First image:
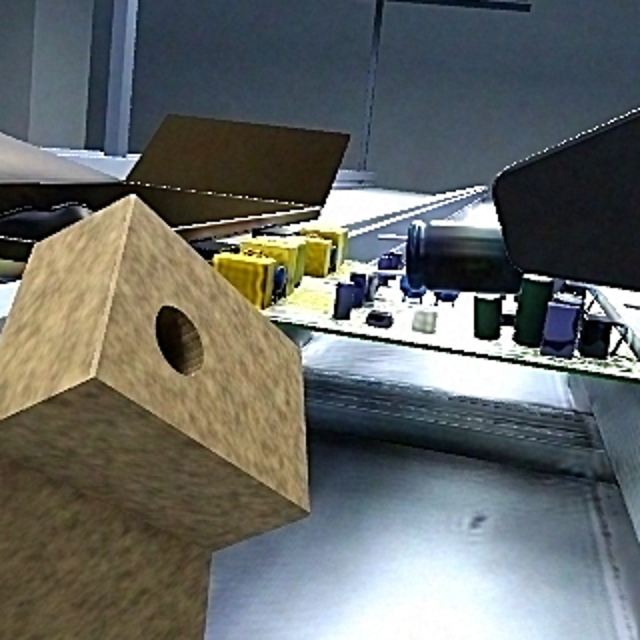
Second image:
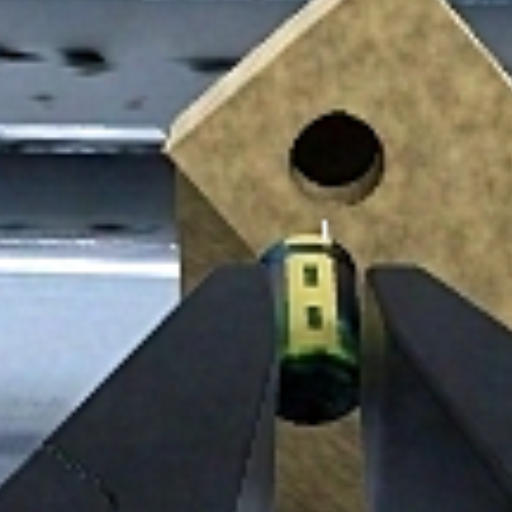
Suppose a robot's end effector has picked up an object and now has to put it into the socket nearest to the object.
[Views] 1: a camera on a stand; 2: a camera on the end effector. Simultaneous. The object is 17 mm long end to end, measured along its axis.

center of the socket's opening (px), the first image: [180, 340]
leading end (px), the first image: [375, 254]
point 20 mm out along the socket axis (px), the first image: [307, 282]
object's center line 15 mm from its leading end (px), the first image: [501, 258]
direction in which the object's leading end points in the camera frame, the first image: [-0.99, -0.03, 0.14]
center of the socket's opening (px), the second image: [337, 160]
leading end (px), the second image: [303, 238]
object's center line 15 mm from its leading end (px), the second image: [311, 368]
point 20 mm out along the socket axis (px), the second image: [346, 205]
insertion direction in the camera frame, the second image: [0.04, -0.20, 0.98]
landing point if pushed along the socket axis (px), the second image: [298, 162]
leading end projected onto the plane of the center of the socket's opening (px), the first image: [165, 350]

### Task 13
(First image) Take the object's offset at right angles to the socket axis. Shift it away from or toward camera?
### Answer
Away

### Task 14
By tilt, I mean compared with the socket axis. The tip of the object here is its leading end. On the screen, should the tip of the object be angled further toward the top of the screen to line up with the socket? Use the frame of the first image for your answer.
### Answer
No

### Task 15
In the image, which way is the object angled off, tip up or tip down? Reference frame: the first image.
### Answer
Tip up

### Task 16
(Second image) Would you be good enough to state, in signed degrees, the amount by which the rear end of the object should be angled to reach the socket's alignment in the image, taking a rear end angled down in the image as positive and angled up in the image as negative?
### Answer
-26°

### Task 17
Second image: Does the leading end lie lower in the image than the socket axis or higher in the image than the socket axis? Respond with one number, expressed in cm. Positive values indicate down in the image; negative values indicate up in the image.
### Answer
0.03
